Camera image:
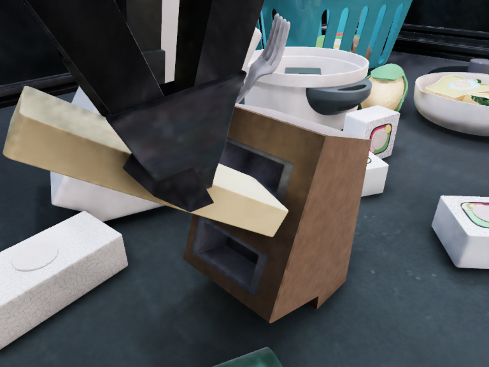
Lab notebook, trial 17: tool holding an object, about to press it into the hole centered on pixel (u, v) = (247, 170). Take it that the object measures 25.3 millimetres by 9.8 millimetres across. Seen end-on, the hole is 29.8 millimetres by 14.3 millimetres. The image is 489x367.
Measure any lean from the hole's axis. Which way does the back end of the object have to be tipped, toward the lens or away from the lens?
Toward the lens

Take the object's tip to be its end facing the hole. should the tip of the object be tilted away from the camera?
yes

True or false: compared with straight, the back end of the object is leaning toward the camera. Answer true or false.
false

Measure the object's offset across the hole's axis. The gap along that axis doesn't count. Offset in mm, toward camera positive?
12.0 mm

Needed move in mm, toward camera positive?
-12.0 mm

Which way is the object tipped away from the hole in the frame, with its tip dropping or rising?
dropping

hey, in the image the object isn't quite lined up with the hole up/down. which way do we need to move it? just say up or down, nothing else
up

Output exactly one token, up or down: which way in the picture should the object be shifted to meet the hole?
up

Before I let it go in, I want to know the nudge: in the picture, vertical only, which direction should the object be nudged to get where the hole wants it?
Up

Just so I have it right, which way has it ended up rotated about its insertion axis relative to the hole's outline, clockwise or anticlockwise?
Clockwise

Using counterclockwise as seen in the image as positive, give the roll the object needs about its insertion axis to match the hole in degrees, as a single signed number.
8
